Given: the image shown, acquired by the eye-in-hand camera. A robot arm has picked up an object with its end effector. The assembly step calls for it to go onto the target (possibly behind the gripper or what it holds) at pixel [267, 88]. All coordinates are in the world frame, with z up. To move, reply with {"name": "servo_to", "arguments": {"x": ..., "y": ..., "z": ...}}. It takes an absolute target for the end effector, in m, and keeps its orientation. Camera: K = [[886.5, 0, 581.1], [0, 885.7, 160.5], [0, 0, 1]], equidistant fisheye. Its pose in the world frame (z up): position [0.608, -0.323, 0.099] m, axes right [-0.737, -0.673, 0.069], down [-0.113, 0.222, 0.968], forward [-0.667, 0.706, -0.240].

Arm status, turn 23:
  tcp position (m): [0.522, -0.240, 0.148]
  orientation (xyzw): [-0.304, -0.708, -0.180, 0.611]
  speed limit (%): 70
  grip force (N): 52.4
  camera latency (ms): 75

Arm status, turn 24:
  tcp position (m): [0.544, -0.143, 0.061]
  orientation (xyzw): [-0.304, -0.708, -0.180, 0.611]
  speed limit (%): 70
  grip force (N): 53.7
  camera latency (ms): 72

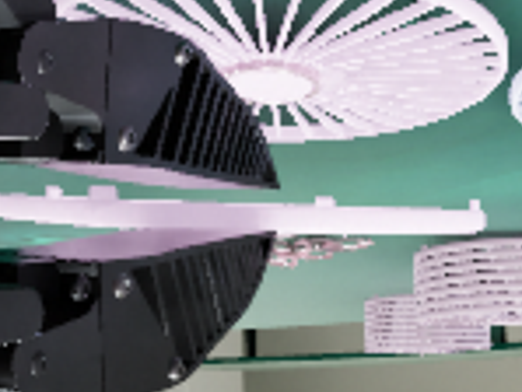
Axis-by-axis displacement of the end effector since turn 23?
[0.022, 0.097, -0.087]
